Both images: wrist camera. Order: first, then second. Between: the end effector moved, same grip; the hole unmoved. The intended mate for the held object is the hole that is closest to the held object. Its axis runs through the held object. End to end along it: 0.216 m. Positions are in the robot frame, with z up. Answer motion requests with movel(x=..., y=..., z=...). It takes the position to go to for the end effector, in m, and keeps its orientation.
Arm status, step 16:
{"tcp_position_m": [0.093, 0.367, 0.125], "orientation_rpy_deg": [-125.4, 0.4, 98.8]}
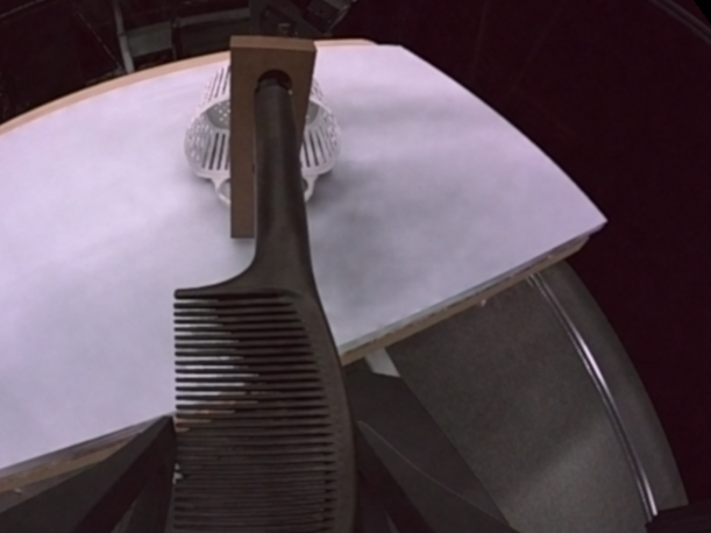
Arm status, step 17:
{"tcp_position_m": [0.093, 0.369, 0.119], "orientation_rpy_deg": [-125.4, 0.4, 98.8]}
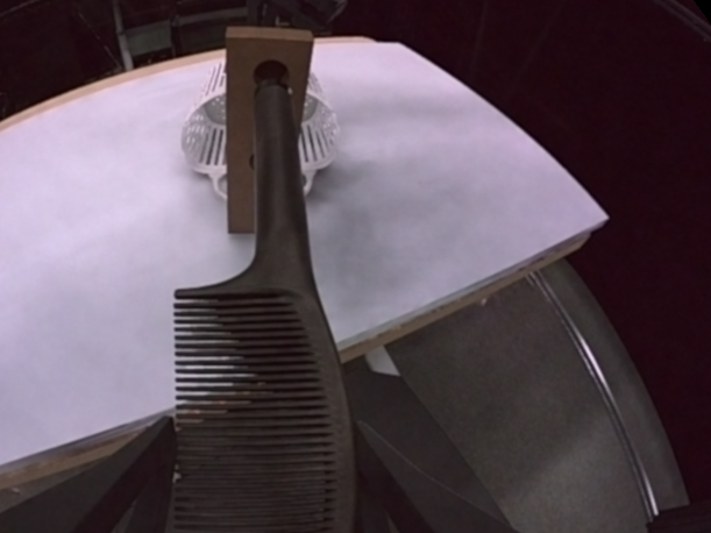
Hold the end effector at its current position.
movel(x=0.093, y=0.369, z=0.119)
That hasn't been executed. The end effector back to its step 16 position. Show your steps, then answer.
Now at [0.093, 0.369, 0.119]
Move by [0.000, -0.002, 0.006]
x: 0.093 + 0.000 = 0.093
y: 0.369 - 0.002 = 0.367
z: 0.119 + 0.006 = 0.125
So: movel(x=0.093, y=0.367, z=0.125)
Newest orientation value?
[-125.4, 0.4, 98.8]
